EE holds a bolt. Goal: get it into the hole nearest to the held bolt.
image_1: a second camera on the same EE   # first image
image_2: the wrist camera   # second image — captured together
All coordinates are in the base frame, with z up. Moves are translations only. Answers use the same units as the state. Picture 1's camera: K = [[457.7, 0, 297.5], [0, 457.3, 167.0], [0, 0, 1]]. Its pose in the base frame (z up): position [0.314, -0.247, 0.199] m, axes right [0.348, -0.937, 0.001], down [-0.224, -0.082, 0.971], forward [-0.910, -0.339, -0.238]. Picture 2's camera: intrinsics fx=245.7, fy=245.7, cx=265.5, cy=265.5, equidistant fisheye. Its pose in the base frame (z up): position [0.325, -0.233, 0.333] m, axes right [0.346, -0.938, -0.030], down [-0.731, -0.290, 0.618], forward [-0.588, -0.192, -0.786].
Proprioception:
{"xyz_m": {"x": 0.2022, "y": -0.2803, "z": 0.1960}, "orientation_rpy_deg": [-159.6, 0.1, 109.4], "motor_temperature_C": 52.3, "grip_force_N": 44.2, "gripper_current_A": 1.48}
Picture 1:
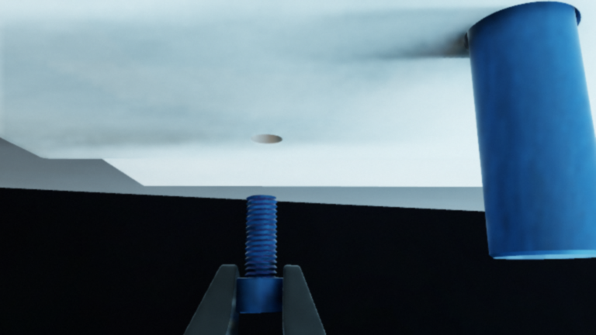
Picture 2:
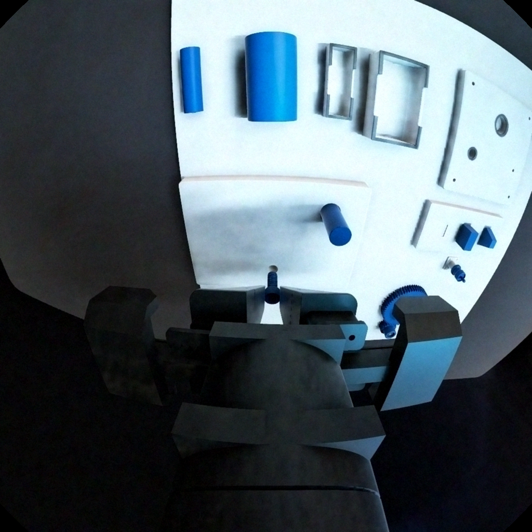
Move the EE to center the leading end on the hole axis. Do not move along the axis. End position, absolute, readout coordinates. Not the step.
{"x": 0.1940, "y": -0.2836, "z": 0.1960}

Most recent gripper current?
1.48 A
